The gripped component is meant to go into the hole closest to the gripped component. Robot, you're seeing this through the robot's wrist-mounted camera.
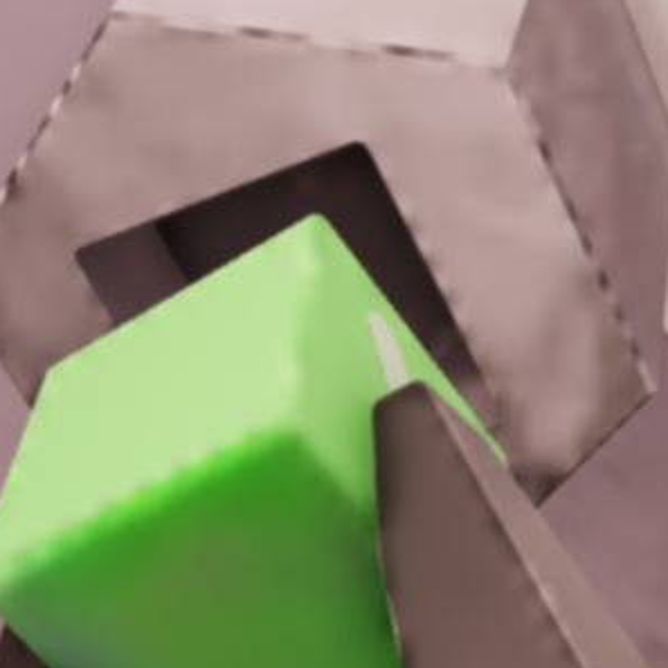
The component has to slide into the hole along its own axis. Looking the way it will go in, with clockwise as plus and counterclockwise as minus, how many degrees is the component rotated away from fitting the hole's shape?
-8°
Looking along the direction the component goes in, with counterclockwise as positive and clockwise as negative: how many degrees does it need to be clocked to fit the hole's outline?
-8°
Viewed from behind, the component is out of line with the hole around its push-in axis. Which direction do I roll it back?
Clockwise
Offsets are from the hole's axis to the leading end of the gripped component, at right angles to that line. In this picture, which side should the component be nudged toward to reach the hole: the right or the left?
It should be nudged toward the left.
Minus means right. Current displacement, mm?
-1.7 mm
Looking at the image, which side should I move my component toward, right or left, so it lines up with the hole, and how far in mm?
Left, 1.7 mm
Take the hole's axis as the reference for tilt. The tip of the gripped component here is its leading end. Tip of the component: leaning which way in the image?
Left
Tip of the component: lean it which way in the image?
Right
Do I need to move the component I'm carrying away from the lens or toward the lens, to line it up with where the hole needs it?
I need to move it away from the lens.
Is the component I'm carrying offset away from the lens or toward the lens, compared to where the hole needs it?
It's offset toward the lens.
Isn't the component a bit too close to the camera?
Yes
